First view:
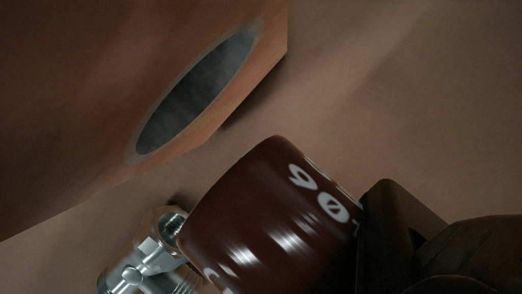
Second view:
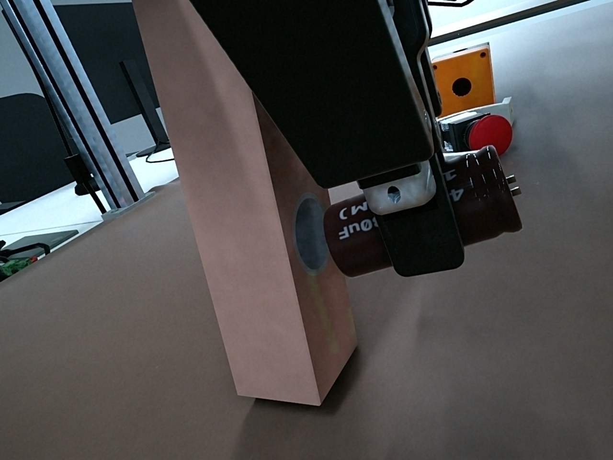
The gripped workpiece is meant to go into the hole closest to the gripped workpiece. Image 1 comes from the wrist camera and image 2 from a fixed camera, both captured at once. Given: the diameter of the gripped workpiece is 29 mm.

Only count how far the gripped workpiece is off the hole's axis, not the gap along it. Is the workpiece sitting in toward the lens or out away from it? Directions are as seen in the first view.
out
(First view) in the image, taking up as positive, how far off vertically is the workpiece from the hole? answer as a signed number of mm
-8.8 mm
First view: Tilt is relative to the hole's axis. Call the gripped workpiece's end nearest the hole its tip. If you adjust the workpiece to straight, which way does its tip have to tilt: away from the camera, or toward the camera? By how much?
Toward the camera, 13 degrees
